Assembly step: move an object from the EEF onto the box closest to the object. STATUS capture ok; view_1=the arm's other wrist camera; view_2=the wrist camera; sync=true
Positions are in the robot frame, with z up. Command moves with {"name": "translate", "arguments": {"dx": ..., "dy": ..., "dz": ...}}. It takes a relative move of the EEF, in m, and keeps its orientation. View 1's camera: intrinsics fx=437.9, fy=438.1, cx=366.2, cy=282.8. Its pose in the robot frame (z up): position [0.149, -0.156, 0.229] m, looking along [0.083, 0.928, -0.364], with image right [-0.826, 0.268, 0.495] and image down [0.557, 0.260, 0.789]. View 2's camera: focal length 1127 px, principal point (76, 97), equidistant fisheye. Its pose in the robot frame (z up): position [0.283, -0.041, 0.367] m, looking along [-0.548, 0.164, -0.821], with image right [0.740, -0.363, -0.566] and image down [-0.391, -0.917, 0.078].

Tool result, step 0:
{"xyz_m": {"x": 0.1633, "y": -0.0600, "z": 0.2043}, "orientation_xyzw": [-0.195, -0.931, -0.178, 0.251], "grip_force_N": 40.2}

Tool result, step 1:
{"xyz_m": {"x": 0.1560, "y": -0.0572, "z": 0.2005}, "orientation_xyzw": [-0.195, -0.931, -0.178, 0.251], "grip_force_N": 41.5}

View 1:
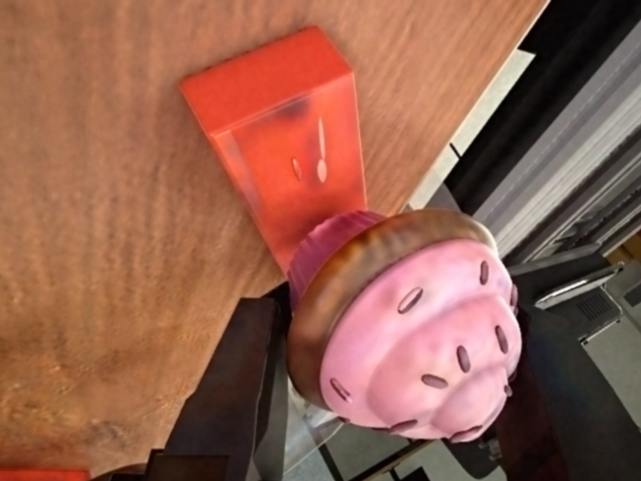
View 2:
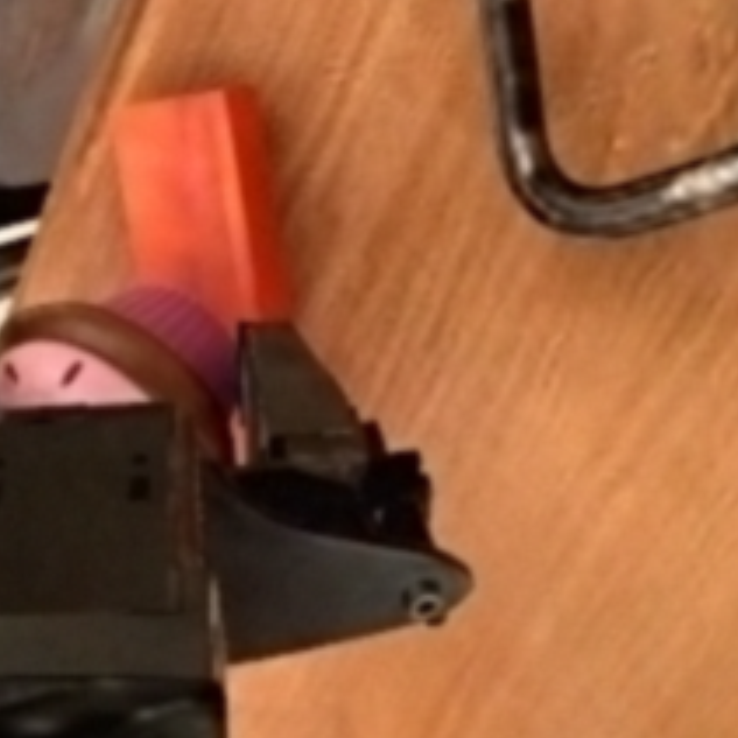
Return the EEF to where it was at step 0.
{"name": "translate", "arguments": {"dx": 0.0073, "dy": -0.0028, "dz": 0.0038}}

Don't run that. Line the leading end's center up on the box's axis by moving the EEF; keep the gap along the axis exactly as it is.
{"name": "translate", "arguments": {"dx": 0.0005, "dy": 0.0024, "dz": 0.0000}}
